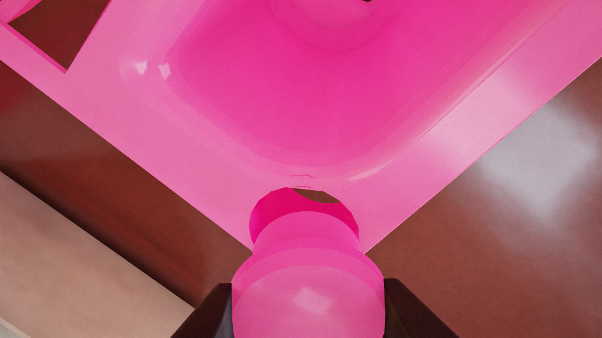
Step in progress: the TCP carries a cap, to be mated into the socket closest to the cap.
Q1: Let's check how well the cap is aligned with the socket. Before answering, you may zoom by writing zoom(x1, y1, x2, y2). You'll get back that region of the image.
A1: zoom(170, 100, 400, 330)
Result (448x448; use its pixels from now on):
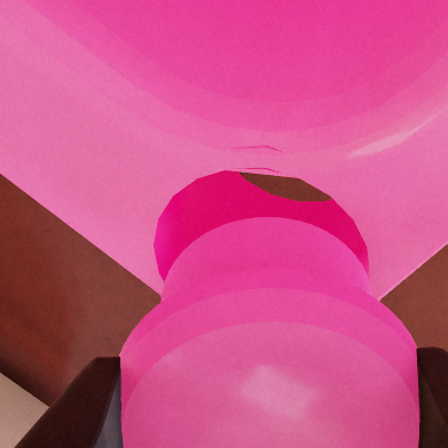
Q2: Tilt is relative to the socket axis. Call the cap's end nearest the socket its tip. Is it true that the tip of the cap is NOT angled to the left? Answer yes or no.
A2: no
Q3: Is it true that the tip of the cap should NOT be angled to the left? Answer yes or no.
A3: yes
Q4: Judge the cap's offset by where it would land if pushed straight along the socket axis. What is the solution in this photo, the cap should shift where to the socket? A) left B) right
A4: A
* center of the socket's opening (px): [260, 259]
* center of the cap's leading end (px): [266, 304]
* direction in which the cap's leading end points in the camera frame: [-0.01, -0.49, 0.87]
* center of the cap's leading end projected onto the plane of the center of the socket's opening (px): [278, 262]
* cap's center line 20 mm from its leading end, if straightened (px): [229, 436]
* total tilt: 11°
